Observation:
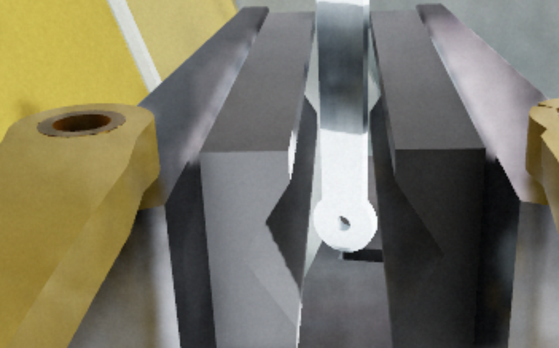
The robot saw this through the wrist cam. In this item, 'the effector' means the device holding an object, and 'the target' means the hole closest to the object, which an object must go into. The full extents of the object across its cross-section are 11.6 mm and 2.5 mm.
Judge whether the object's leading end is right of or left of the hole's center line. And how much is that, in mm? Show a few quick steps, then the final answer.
Leading end at (345, 248), hole at (378, 255)
Gap along the axis ≈ 0.2 mm
Pushed straight in, it lands at (345, 248)
Its miss has a component of 33.6 px left
Scale that way ≈ 5.44 px/mm
Offset = 33.6 / 5.44 = 6.2 mm
Final answer: 6.2 mm left
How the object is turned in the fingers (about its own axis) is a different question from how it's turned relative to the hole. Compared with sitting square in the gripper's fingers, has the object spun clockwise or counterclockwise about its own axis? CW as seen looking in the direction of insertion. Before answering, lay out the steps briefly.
Across its leading end, its midline runs from (325, 244) to (364, 251)
Square in the fingers, that would run from (324, 248) to (366, 247)
So it's rolled about 22° clockwise
Final answer: Clockwise
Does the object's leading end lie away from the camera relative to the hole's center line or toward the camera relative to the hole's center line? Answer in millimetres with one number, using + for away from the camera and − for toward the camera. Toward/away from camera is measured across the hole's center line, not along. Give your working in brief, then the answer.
Leading end at (345, 248), hole at (378, 255)
Gap along the axis ≈ 0.2 mm
Pushed straight in, it lands at (345, 248)
Its miss has a component of 6.8 px away from the camera
Scale that way ≈ 2.4 px/mm
Offset = 6.8 / 2.4 = 2.8 mm
Final answer: 2.8
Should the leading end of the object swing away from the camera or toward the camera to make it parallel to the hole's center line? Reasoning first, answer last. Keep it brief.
Leading end at (345, 248)
30 mm back along its center line: (343, 94)
If it were straight, that would be at (343, 90)
The difference has a component of 3.3 px toward the camera
At about 1.49 px/mm, that's 3.3 / 1.49 = 2.2 mm
Its rear end leans asin(2.2 / 30) = 4° that way, so its leading end points away from the camera
Final answer: Toward
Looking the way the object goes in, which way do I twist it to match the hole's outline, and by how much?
Counterclockwise, 12°
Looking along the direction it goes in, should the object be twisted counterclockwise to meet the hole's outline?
Yes.
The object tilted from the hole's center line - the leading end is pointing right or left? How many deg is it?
0°
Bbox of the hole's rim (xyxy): [337, 246, 419, 265]
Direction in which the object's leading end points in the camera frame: [0.02, 0.90, 0.44]
